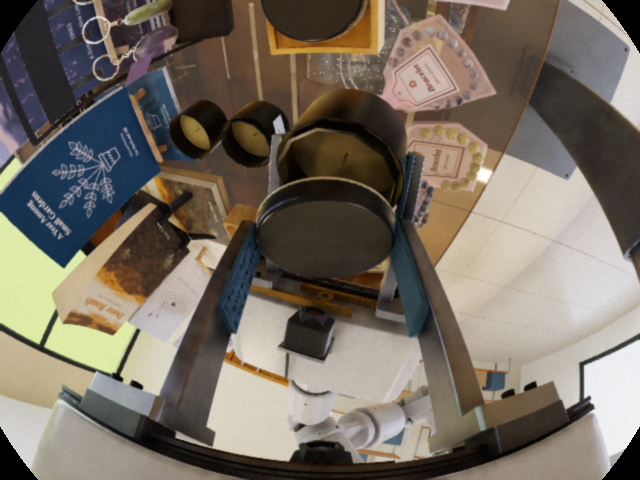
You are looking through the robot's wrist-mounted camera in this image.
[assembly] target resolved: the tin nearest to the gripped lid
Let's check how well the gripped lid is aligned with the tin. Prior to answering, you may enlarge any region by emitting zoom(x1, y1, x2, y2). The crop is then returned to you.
zoom(250, 90, 490, 330)
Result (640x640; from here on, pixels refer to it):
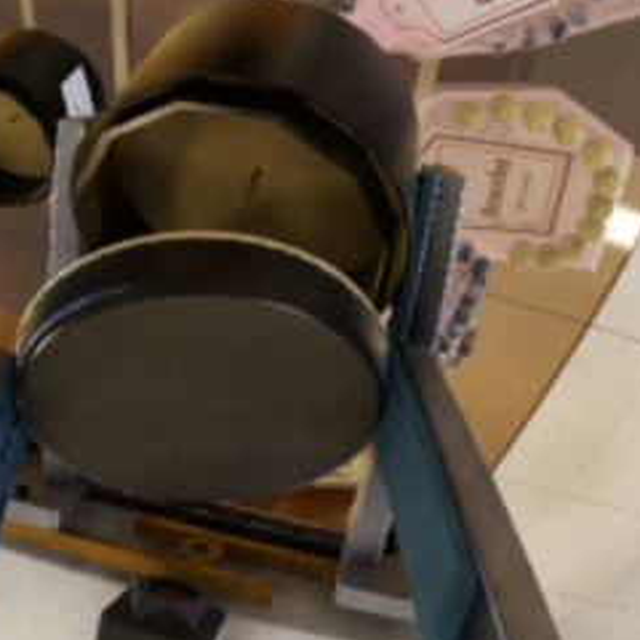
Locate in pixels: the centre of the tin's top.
(224, 251)
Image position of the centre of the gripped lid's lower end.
(202, 372)
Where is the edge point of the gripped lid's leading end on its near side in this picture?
(255, 235)
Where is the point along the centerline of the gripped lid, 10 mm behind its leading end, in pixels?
(201, 417)
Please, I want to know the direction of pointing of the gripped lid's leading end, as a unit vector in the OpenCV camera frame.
[0.03, -0.81, 0.58]
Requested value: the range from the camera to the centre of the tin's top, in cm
12.1 cm
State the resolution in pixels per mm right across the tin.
5.7
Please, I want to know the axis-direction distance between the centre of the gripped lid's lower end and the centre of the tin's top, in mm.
13.9 mm
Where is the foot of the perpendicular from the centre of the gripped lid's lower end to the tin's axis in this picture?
(202, 305)
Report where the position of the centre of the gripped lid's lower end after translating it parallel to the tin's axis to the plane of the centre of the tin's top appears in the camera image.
(221, 319)
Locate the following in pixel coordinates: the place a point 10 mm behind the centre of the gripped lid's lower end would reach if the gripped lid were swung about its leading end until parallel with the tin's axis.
(186, 415)
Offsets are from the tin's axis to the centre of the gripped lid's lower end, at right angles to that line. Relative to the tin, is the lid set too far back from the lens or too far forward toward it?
Too far back from the lens, 16.9 mm.
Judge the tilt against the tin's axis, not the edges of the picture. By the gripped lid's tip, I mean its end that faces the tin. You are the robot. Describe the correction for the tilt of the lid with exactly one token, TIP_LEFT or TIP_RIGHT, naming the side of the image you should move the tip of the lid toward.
TIP_RIGHT
